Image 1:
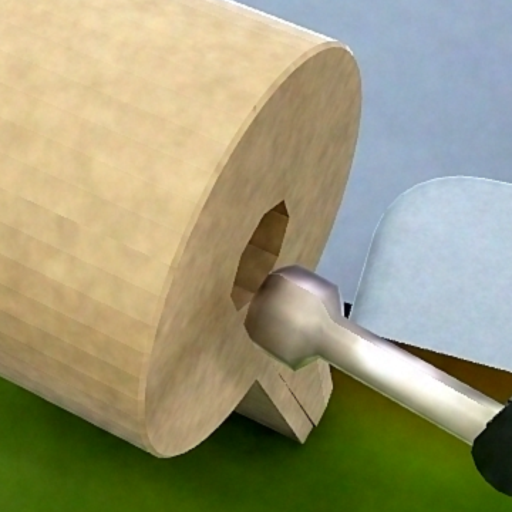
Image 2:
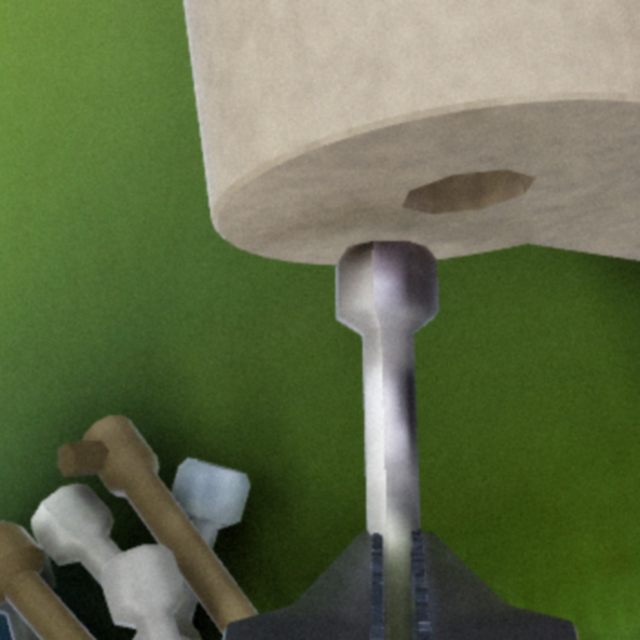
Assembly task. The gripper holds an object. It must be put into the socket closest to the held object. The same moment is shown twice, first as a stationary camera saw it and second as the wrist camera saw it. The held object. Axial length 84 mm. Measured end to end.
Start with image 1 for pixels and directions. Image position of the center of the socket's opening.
(260, 256)
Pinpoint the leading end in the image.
(266, 300)
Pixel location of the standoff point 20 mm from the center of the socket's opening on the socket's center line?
(407, 321)
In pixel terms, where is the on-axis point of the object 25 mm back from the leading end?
(452, 405)
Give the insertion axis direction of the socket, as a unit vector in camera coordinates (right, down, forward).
[-0.84, -0.39, 0.37]
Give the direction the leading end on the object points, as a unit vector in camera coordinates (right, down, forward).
[-0.77, -0.45, 0.44]
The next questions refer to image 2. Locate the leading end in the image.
(385, 250)
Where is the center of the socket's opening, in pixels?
(468, 192)
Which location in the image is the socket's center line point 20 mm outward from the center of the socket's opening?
(498, 371)
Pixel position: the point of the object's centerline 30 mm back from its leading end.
(394, 535)
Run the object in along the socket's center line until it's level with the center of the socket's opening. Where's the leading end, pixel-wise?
(377, 200)
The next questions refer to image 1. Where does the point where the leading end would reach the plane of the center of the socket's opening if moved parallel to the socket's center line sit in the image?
(224, 281)
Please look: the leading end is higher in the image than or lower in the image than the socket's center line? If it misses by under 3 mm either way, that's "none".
Lower
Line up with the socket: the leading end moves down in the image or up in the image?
Up
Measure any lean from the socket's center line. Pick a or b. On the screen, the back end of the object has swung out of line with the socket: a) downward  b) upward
a
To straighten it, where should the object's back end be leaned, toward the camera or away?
It should be leaned away from the camera.
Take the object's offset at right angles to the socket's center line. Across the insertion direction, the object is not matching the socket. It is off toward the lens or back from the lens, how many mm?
Toward the lens, 9.0 mm.
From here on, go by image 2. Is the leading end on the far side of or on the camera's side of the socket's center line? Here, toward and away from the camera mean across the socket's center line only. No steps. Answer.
Camera's side
